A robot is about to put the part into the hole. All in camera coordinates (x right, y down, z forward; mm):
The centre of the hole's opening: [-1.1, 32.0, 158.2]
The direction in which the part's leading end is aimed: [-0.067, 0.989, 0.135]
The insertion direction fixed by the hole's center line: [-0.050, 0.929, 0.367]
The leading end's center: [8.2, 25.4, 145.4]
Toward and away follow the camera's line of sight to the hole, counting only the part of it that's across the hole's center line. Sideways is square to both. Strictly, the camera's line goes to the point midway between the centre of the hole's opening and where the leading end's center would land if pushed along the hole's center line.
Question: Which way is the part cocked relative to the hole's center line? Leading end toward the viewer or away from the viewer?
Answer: Toward
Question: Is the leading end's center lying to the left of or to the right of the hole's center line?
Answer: Right
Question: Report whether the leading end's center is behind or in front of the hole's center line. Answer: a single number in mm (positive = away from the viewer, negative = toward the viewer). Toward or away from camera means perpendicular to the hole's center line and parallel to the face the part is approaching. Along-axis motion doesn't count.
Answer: -9
